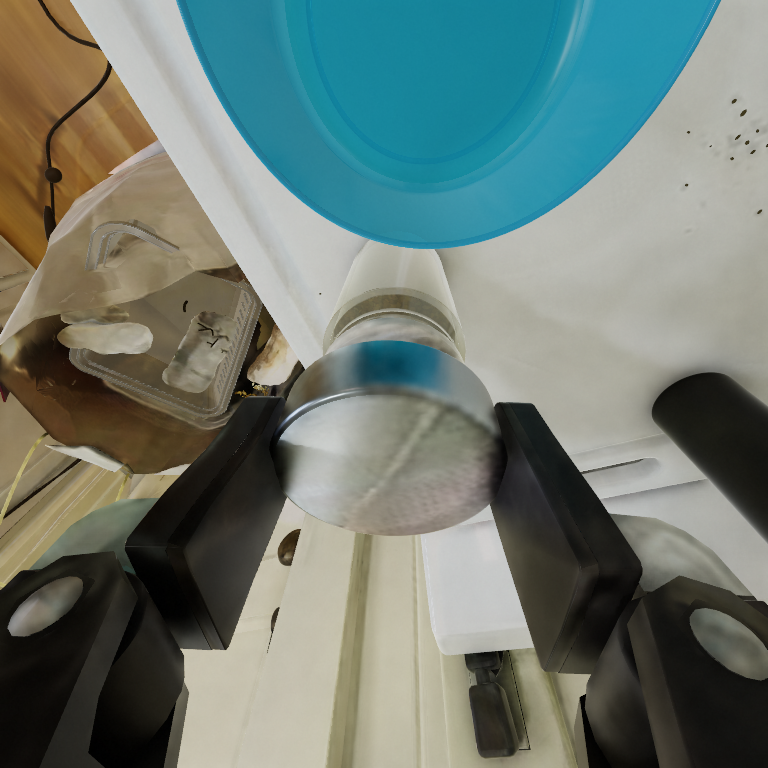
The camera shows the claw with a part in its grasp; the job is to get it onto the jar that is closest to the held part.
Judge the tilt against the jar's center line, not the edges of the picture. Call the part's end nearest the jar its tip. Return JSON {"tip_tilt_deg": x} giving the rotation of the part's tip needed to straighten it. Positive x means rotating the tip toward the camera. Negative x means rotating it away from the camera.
{"tip_tilt_deg": -4}

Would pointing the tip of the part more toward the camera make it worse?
Yes

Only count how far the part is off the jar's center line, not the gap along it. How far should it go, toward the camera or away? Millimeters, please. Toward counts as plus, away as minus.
-2 mm

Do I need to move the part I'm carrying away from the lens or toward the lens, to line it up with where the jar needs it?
I need to move it away from the lens.

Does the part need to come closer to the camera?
No.
